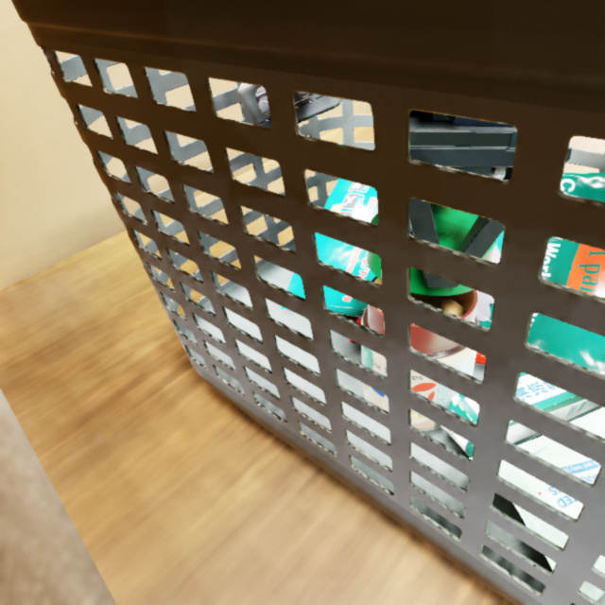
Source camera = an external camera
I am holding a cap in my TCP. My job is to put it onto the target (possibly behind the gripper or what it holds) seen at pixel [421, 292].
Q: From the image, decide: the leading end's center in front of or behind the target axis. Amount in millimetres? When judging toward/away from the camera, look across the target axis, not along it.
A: 14 mm behind
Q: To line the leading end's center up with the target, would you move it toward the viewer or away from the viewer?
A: toward
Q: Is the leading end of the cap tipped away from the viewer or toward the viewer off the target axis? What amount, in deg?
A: 3 degrees toward
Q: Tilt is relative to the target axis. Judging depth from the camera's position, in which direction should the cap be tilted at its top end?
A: Toward the camera's position
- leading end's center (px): [427, 261]
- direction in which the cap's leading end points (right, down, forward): [0.01, 0.81, 0.59]
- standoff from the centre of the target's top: 12 mm
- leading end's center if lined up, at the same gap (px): [422, 275]
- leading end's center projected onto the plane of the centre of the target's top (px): [425, 278]
